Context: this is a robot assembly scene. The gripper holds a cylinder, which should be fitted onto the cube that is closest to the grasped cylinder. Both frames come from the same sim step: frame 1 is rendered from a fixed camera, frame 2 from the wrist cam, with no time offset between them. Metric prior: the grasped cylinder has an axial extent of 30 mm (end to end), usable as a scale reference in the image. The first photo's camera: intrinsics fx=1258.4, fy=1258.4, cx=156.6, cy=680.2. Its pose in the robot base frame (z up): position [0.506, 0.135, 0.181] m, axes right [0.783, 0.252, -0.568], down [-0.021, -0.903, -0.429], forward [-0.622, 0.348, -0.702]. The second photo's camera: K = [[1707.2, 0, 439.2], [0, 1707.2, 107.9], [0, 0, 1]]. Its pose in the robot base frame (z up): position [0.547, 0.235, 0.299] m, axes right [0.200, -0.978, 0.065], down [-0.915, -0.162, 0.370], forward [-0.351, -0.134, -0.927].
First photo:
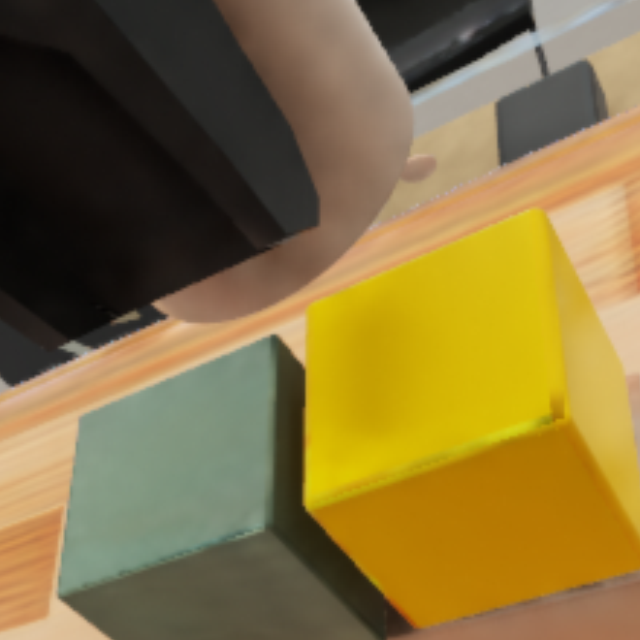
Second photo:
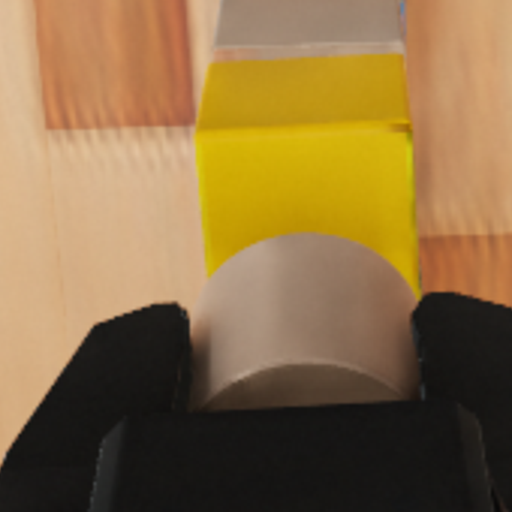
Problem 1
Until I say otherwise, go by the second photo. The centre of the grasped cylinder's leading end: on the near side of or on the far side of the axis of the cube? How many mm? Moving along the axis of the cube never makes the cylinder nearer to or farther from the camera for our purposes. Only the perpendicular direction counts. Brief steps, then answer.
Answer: The second photo: leading end at [306, 335], cube at [309, 224]
The first photo: leading end at [272, 196], cube at [419, 353]
Let g be the gap along the axis, d the offset away from the second photo's camera, and s the offset to the right in the second photo
s ≈ -0.2 mm
In the second photo it looks 13.7 mm out along the axis: 0.43 g + 0.9 d = 13.7
In the first photo it looks 19.6 mm out along the axis: 0.74 g + 0.3 d - 0.6 s = 19.6
Solving: g = 25.0 mm, d = 3.3 mm
Answer: 3.3 mm to the far side
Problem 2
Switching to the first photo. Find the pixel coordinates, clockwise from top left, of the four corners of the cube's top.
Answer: [300, 302], [540, 197], [567, 416], [298, 509]
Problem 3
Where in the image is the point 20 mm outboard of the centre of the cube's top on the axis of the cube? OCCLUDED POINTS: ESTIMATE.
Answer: [329, 222]
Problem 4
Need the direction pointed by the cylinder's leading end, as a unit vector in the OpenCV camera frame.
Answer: [0.58, 0.42, 0.70]
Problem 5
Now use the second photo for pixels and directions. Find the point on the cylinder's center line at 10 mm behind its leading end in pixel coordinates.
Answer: [307, 378]
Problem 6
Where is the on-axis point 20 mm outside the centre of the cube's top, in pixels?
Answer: [309, 293]
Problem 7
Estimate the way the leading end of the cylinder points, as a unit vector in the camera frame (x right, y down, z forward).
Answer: [-0.07, -0.38, 0.92]
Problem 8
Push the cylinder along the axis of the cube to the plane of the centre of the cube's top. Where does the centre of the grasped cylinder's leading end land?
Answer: [308, 245]
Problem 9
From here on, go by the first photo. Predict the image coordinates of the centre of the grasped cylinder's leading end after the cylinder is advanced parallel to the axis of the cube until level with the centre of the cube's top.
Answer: [391, 361]
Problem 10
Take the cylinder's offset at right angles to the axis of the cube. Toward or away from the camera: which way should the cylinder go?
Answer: Toward the camera
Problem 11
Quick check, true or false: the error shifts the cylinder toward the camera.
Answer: False
